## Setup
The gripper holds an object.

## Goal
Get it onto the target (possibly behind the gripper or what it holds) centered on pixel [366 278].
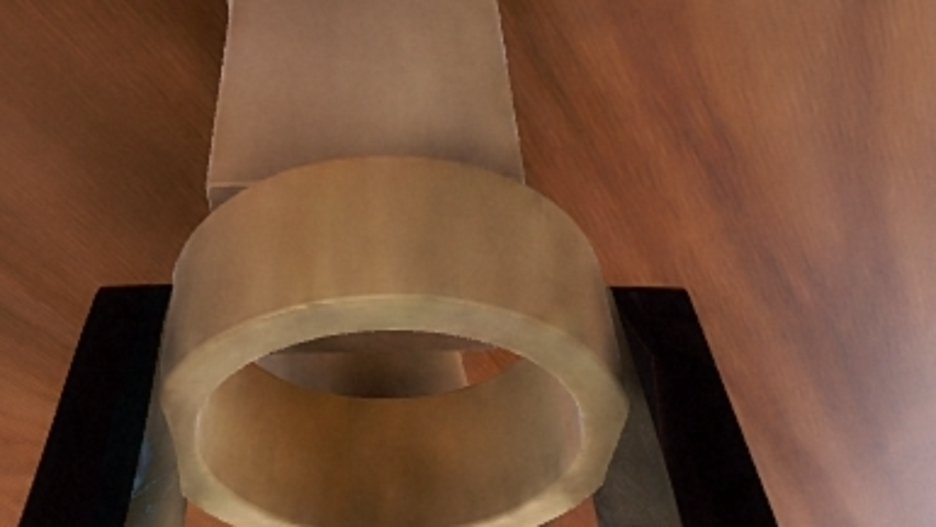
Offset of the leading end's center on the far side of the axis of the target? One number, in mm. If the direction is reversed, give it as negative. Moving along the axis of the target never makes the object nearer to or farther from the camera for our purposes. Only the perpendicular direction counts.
0.1
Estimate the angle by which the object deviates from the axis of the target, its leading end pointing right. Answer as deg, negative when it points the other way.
0
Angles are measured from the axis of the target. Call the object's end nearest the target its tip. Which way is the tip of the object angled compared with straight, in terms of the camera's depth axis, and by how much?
Away from the camera, 4°
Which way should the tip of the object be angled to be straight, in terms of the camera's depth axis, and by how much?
Toward the camera, 4°
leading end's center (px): [386, 300]
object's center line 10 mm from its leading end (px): [388, 393]
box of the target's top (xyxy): [201, 181, 527, 358]
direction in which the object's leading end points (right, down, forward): [-0.01, -0.66, 0.76]
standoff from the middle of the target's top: 2.5 mm
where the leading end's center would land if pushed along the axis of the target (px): [386, 279]
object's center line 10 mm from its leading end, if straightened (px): [389, 397]
